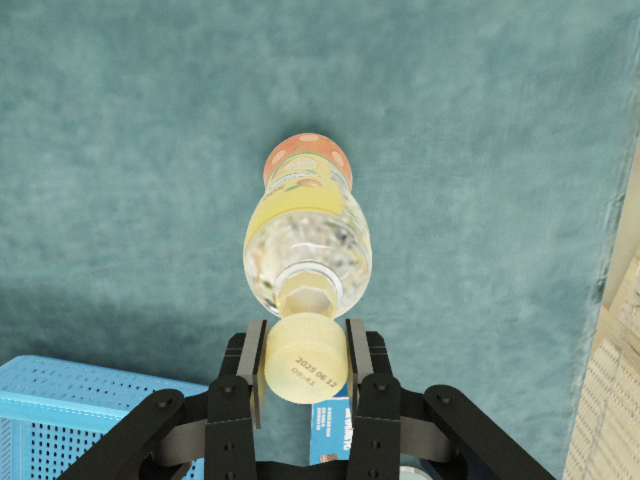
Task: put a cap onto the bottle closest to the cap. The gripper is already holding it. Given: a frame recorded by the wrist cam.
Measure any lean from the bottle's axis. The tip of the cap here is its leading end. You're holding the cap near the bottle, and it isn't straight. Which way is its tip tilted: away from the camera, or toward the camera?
toward
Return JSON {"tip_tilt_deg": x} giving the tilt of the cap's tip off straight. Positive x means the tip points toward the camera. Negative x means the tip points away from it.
{"tip_tilt_deg": 5}
